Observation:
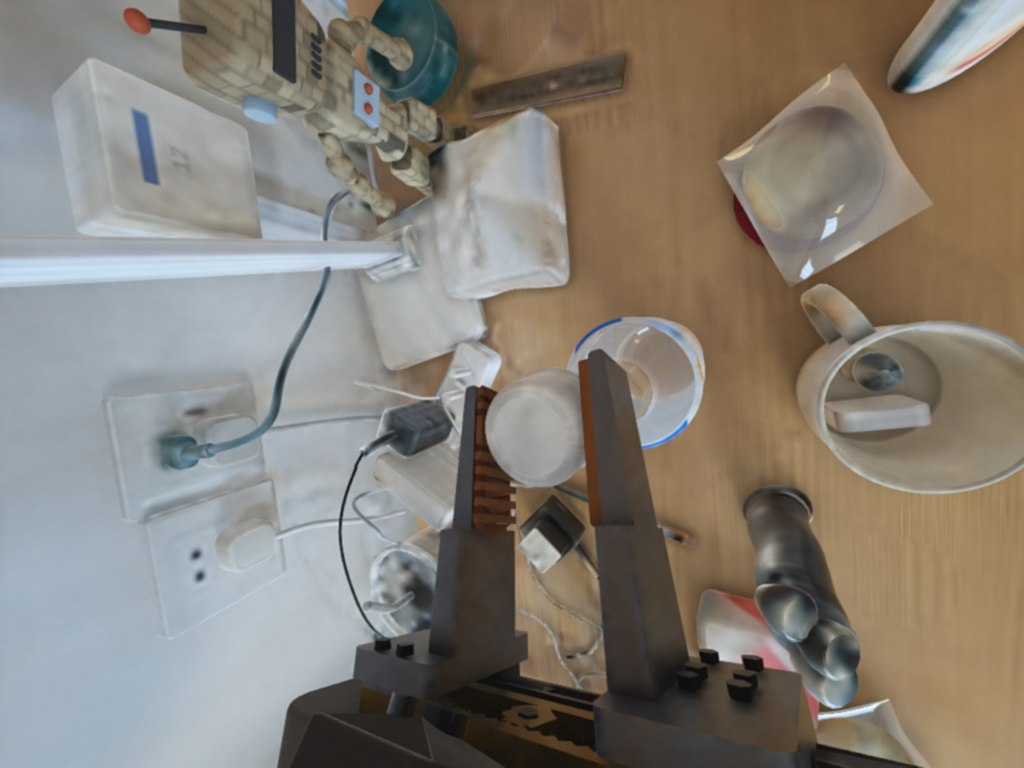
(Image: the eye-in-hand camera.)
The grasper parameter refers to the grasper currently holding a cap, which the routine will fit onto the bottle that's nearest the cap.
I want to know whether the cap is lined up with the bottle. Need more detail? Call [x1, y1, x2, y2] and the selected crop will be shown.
[420, 310, 660, 550]
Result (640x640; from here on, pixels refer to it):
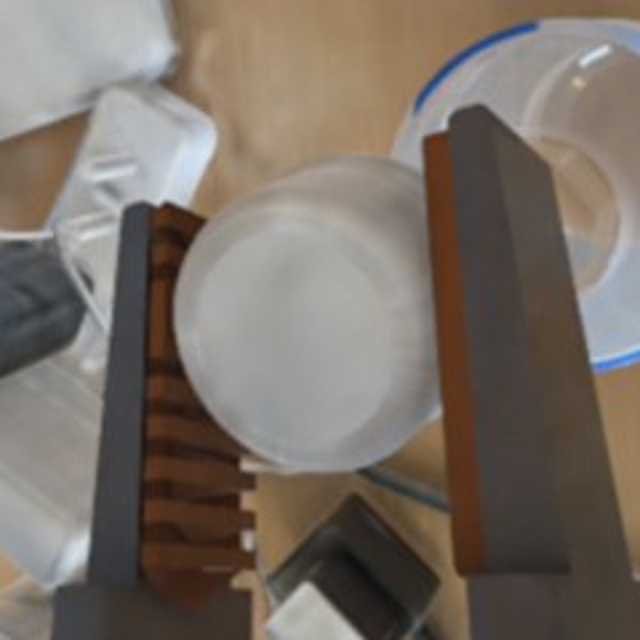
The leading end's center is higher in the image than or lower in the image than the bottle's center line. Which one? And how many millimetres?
lower, 0.7 mm
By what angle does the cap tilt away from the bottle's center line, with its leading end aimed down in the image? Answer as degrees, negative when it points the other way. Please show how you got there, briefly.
Leading end at (362, 291)
10 mm back along its center line: (322, 317)
If it were straight, that would be at (329, 312)
The difference has a component of 6.3 px down in the image
At about 9.83 px/mm, that's 6.3 / 9.83 = 0.6 mm
Its rear end leans asin(0.6 / 10) = 3° that way, so its leading end points up in the image
Final answer: -3
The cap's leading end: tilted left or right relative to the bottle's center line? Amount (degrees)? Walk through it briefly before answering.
Leading end at (362, 291)
10 mm back along its center line: (322, 317)
If it were straight, that would be at (329, 312)
The difference has a component of 6.6 px left
At about 9.51 px/mm, that's 6.6 / 9.51 = 0.7 mm
Its rear end leans asin(0.7 / 10) = 4° that way, so its leading end points right
Final answer: right, 4°
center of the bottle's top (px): (513, 236)
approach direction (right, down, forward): [0.43, -0.13, 0.89]
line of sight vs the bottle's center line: 15°
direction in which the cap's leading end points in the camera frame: [0.49, -0.18, 0.85]
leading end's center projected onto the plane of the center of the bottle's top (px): (448, 236)
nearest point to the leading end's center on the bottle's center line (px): (444, 292)
